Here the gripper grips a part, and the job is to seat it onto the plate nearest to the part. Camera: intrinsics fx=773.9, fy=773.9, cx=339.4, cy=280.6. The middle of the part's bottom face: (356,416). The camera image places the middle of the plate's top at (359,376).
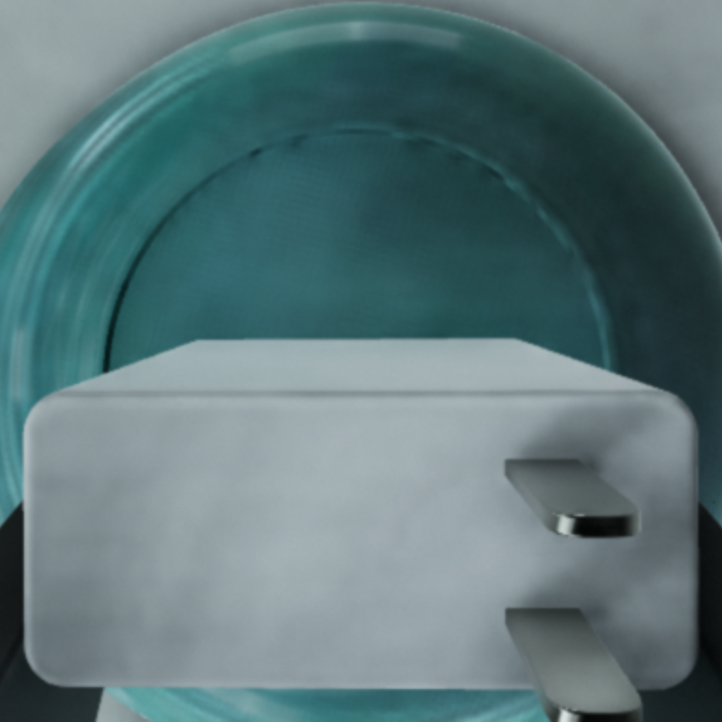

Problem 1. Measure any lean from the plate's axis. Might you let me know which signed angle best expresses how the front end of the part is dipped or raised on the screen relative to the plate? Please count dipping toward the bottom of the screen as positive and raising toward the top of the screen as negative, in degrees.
-5°
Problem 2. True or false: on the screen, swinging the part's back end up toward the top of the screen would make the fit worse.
False
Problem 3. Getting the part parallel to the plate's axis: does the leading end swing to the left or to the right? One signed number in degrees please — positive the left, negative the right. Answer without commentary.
-1
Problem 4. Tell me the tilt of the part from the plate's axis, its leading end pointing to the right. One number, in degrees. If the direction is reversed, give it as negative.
-1
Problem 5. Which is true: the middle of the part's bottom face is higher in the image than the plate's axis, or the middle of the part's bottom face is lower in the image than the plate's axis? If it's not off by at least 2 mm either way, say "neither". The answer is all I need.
lower
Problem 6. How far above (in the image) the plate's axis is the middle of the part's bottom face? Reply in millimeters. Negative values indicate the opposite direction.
-6.0
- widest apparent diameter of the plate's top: 561 px
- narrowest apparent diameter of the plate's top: 556 px
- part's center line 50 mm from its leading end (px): (357,502)
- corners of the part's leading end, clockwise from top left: (180,339), (533,338), (534,495), (181,494)
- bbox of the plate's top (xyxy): [83, 106, 642, 665]
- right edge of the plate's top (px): (643,376)
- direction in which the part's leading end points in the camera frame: [0.02, 0.00, 1.00]
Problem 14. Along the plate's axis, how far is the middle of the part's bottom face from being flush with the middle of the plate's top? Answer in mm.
Can't tell exactly from nearly end-on: roughly 19 to 36 mm. A look from the side would settle it.
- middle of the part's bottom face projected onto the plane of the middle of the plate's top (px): (358,406)
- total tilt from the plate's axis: 6°
